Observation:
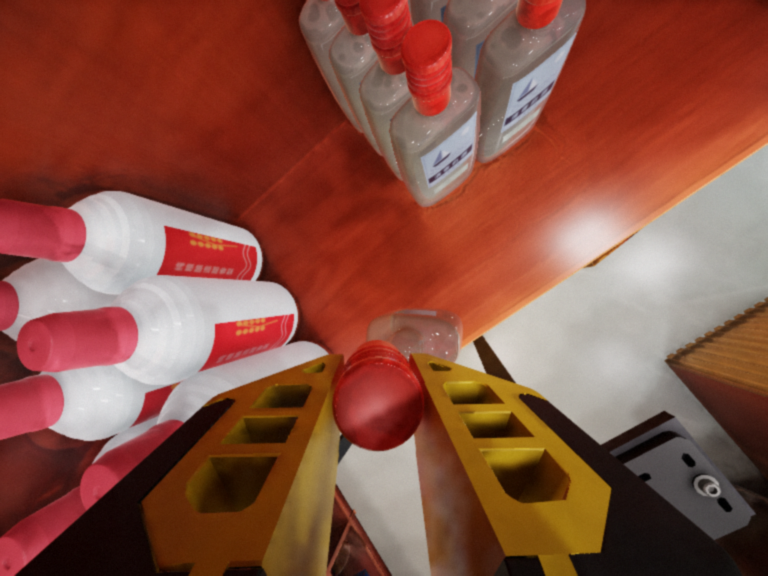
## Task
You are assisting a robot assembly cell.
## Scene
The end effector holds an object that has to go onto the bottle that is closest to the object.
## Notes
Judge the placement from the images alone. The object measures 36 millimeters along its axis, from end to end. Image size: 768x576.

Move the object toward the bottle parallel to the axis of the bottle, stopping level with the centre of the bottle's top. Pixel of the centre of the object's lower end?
[393, 351]
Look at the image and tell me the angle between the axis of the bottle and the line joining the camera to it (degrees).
16°
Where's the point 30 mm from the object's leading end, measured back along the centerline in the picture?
[378, 396]
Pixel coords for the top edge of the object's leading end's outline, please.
[376, 339]
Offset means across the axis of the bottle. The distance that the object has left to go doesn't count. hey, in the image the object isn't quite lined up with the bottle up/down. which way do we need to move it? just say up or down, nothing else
down
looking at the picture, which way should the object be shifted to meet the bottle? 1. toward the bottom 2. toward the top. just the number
1
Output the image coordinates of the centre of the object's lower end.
[376, 368]
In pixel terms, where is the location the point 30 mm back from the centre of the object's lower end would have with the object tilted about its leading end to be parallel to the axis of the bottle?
[347, 396]
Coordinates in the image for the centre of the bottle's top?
[397, 355]
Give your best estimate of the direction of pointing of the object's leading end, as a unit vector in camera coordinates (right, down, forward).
[-0.03, 0.03, 1.00]
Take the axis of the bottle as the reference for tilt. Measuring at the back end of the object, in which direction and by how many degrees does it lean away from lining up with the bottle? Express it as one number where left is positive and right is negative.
-16°
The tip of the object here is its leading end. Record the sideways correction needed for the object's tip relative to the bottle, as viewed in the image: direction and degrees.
Right, 16°
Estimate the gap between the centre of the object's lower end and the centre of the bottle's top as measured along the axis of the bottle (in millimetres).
31 mm
